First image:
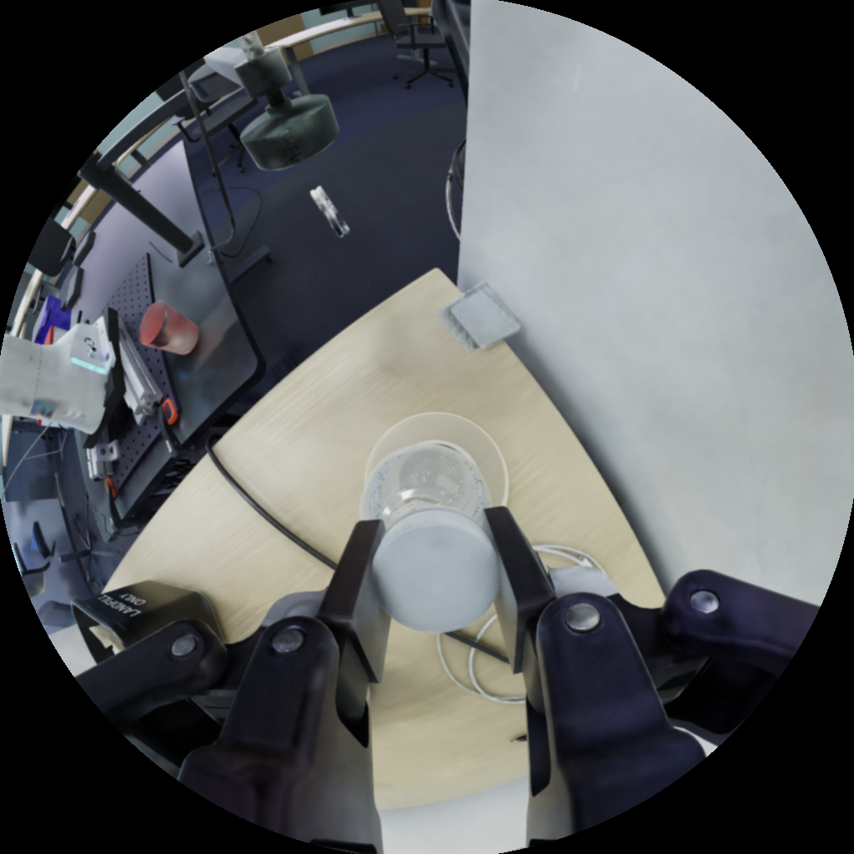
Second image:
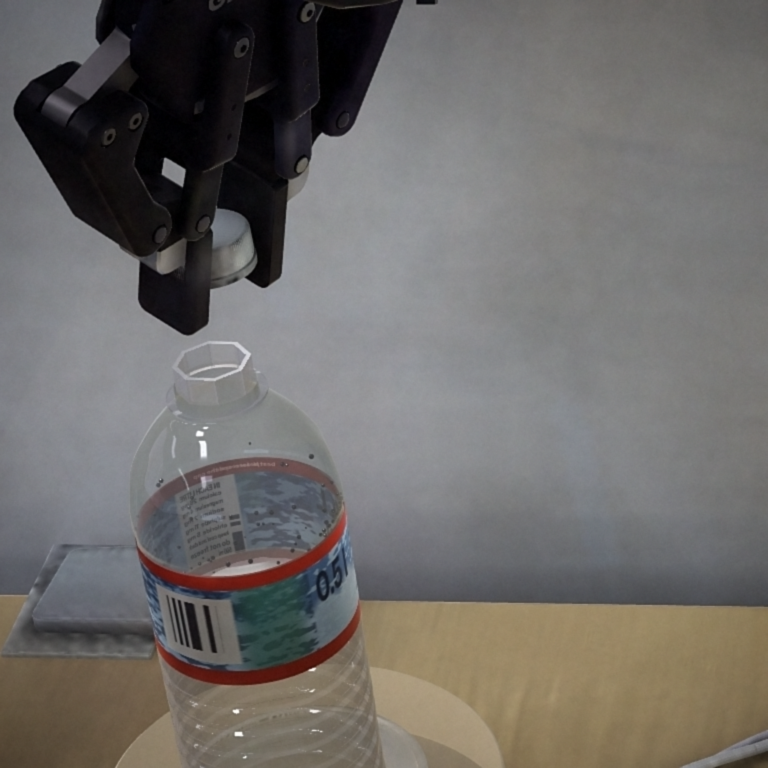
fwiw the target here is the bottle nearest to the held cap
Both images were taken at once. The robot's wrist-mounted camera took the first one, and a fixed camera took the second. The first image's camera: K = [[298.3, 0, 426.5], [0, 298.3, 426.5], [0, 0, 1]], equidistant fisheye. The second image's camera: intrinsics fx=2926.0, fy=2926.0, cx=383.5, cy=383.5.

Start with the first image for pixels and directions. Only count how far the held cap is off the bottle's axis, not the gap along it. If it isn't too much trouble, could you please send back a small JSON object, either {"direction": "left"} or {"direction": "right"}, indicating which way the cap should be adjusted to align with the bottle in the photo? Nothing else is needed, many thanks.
{"direction": "left"}

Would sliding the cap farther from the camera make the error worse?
No
